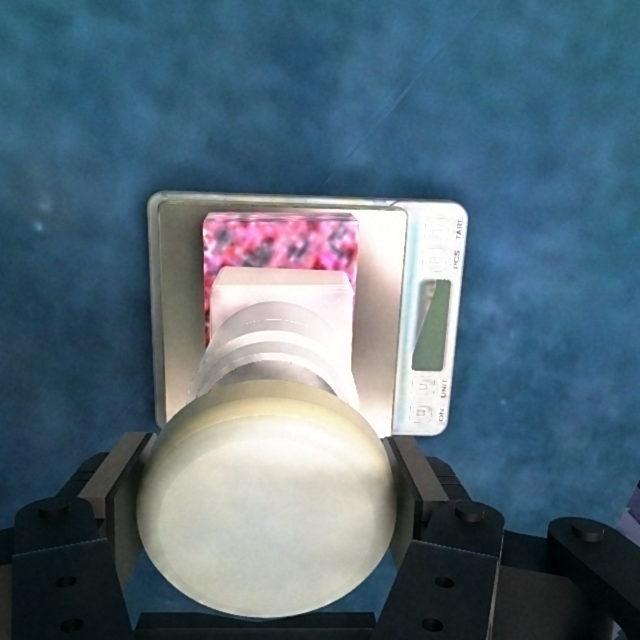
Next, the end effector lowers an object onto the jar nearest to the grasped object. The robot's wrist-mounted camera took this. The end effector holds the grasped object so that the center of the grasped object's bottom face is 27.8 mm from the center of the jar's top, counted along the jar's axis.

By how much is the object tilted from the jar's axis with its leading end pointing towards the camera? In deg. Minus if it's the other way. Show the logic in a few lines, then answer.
Leading end at (269, 486)
10 mm back along its center line: (267, 516)
If it were straight, that would be at (267, 511)
The difference has a component of 4.7 px farther from the camera
At about 4.16 px/mm, that's 4.7 / 4.16 = 1.1 mm
Its back end leans asin(1.1 / 10) = 6° that way, so its leading end points closer to the camera
Final answer: 6
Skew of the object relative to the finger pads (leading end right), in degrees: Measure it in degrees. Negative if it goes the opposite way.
0
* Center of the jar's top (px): (271, 430)
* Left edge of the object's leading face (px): (145, 481)
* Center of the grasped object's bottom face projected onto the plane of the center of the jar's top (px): (272, 431)
